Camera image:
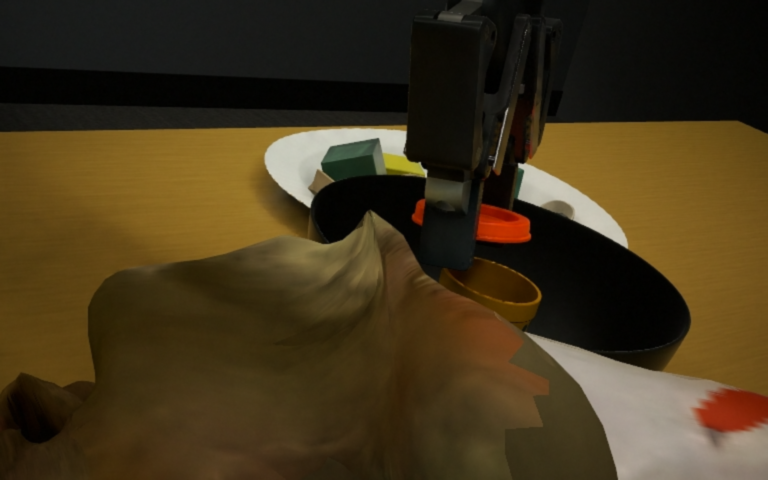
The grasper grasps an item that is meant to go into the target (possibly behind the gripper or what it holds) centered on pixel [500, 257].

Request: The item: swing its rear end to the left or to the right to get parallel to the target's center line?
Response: right
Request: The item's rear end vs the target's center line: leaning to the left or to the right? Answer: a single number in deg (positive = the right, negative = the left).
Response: -6.0
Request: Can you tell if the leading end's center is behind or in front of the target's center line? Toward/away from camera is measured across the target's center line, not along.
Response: in front
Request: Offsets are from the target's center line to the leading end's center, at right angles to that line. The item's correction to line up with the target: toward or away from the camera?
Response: Away
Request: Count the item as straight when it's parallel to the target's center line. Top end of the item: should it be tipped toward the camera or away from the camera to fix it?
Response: toward
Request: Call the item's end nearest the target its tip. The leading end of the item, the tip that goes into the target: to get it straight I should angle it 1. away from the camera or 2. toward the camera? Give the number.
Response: 1
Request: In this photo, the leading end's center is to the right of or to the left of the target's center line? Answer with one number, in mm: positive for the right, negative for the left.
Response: -15.6
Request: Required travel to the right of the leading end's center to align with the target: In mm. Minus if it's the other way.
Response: 15.6
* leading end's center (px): (471, 229)
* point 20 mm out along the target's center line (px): (513, 215)
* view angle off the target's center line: 70.3 degrees
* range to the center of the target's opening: 56.6 cm
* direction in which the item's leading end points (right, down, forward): [-0.17, 0.97, 0.18]
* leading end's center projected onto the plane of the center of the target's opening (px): (463, 254)
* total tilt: 11.1 degrees
